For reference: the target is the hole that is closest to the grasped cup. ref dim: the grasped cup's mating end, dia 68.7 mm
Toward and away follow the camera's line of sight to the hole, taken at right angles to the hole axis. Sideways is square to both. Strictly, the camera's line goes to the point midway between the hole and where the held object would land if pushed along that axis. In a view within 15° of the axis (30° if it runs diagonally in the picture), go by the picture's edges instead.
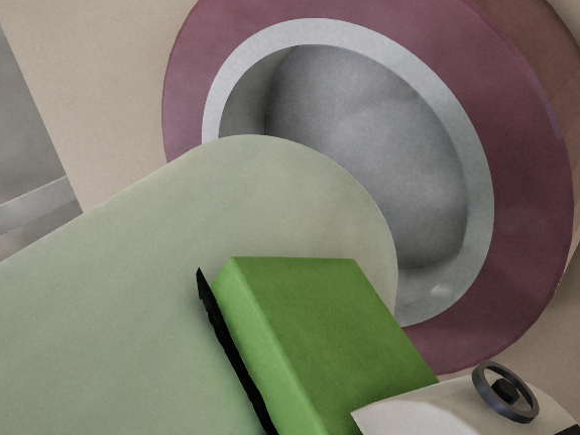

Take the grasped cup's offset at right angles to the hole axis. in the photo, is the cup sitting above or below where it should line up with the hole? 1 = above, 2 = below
2

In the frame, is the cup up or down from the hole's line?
It's down from the line in the frame.
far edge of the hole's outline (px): (254, 246)
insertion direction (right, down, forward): [0.55, -0.40, 0.73]

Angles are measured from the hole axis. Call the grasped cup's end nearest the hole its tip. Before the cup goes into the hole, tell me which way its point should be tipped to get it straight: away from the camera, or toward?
Toward

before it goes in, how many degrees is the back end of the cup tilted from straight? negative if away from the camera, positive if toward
+15°
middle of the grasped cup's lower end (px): (267, 257)
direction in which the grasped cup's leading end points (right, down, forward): [0.28, -0.39, 0.88]
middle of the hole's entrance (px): (328, 186)
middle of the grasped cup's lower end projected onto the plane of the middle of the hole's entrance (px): (306, 225)
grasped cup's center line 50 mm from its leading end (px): (181, 388)
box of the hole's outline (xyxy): [217, 44, 467, 309]

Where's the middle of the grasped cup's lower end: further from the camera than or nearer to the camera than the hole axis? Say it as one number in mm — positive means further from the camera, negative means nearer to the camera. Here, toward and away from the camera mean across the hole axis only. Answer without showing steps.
14.5

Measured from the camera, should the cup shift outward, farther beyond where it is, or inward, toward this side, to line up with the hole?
Inward

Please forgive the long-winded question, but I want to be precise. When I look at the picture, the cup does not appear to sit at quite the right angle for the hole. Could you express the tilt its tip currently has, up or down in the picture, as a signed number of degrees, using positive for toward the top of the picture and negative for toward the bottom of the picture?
+10°

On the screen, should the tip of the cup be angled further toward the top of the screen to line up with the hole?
No
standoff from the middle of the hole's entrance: 18.6 mm
